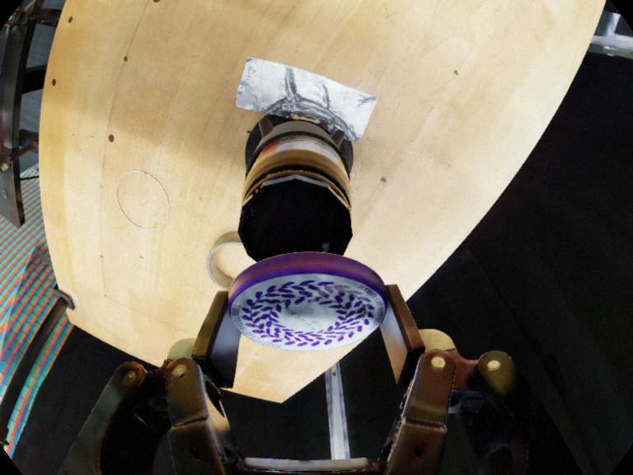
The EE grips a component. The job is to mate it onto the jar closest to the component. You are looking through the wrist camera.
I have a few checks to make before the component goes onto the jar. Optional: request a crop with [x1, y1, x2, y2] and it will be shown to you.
[180, 140, 460, 420]
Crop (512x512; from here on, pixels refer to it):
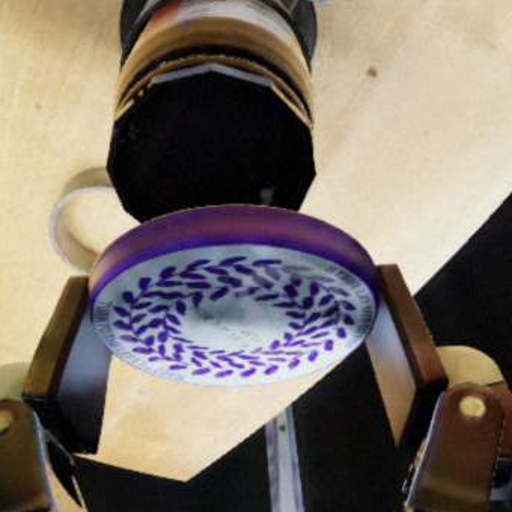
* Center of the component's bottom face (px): (233, 303)
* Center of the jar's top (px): (210, 171)
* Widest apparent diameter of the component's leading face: 287 px
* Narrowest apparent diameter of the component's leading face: 159 px
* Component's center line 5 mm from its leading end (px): (234, 321)
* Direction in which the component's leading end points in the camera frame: [-0.04, -0.68, 0.73]
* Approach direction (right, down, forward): [-0.03, -0.56, 0.83]
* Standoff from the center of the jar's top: 39.6 mm
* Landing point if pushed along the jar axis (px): (233, 200)
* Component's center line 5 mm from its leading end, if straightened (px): (234, 320)
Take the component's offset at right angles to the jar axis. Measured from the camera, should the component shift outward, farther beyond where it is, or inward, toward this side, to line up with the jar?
Inward
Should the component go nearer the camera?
Yes
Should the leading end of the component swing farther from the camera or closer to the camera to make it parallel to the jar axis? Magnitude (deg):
Farther, 9 degrees
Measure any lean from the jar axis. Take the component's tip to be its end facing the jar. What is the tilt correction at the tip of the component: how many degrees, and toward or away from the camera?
9° away from the camera
